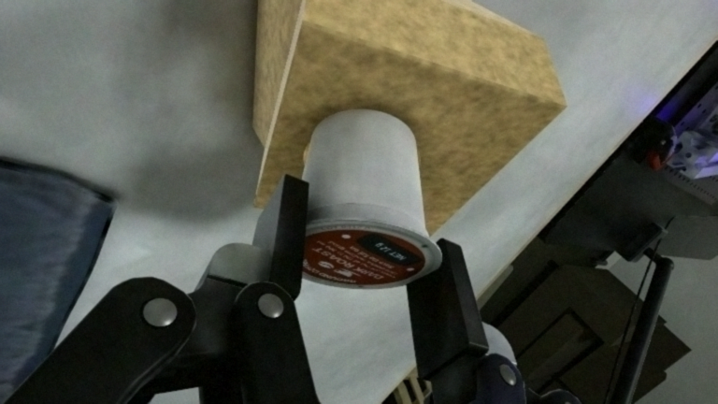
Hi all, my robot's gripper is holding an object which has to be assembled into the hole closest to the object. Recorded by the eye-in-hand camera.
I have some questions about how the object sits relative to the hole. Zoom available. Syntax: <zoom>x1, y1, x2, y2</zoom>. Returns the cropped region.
<zoom>210, 0, 580, 370</zoom>
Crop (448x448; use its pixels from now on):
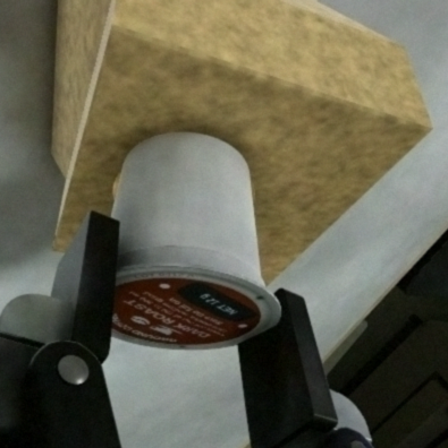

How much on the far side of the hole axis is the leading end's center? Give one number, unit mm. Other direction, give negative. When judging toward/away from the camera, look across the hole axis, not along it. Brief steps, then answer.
Leading end at (185, 174), hole at (183, 198)
Gap along the axis ≈ 1.6 mm
Pushed straight in, it lands at (185, 170)
Its miss has a component of 27.7 px to the near side
Scale that way ≈ 2.12 px/mm
Offset = 27.7 / 2.12 = 13.1 mm
So: -13.1

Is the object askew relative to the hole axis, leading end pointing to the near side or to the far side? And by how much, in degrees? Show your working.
If it were straight, the object would be seen about 49° from end-on
It's seen about 51° from end-on
Its rear end leans 51 - 49 = 2° to the far side, so its leading end points to the near side
So: Near side, 2°

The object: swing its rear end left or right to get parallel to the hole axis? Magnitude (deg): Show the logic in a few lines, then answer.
Leading end at (185, 174)
30 mm back along its center line: (180, 263)
If it were straight, that would be at (183, 261)
The difference has a component of 2.9 px left
At about 3.83 px/mm, that's 2.9 / 3.83 = 0.8 mm
Its rear end leans asin(0.8 / 30) = 2° that way, so its leading end points right
So: Right, 2°

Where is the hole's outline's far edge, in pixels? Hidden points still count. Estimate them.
(182, 237)

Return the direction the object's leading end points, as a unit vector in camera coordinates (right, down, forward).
[0.05, -0.85, 0.52]

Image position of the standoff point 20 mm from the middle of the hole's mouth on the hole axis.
(182, 251)

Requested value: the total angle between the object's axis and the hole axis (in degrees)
3°
